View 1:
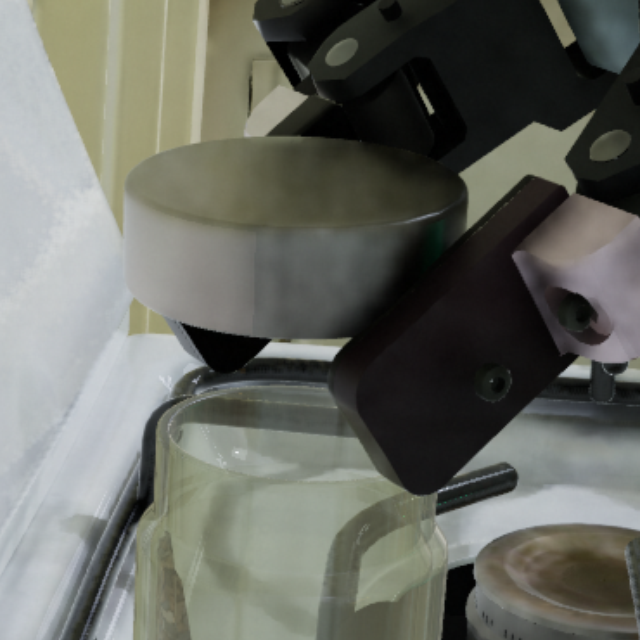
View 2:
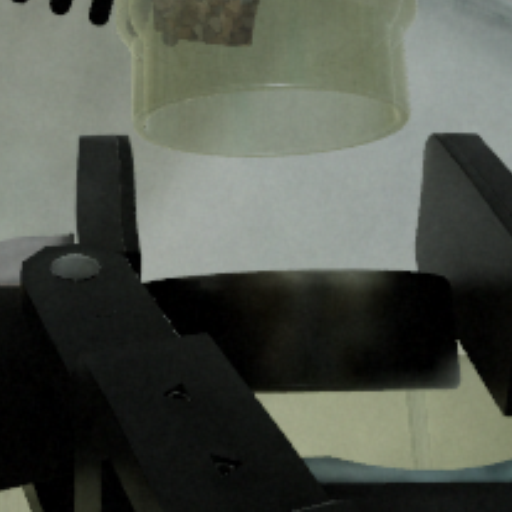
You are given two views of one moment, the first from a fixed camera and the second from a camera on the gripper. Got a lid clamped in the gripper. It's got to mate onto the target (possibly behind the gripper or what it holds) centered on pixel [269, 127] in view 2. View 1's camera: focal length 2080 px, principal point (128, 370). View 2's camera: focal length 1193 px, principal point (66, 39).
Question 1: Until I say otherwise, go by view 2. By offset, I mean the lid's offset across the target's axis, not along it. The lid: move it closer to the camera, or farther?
Closer
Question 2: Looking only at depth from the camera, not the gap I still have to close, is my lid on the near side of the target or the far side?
It's on the far side.
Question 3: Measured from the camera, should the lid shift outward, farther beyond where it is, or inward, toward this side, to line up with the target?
Inward
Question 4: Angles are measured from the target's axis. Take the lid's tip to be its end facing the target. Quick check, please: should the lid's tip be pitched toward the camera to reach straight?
No
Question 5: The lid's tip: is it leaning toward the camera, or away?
toward
